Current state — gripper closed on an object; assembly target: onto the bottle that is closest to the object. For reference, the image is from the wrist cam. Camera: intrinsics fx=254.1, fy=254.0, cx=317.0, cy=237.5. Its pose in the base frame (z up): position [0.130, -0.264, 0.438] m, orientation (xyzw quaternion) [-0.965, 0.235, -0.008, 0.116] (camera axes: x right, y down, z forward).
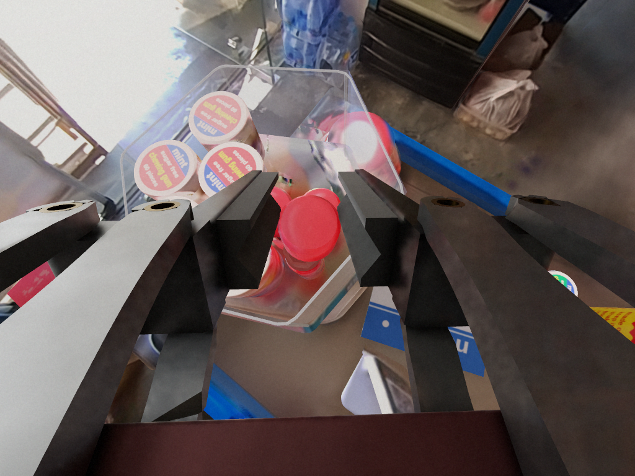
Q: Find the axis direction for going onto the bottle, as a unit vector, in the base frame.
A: [0.00, 0.00, -1.00]
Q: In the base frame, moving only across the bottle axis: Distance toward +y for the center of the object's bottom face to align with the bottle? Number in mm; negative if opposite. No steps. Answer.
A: 2.9
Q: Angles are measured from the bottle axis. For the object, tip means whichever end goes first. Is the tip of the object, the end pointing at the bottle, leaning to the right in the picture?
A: No
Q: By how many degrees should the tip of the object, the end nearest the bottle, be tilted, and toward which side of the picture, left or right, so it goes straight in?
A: 4° to the right
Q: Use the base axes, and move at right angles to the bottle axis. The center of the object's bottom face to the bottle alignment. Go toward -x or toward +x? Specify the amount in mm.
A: -x, 7.4 mm
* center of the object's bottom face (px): (309, 234)
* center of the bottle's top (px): (300, 247)
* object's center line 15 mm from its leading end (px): (309, 224)
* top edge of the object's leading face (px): (309, 208)
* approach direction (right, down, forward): [0.04, 0.23, 0.97]
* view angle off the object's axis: 17 deg
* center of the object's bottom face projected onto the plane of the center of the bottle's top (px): (313, 246)
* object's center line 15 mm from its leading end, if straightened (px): (307, 226)
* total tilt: 5 deg
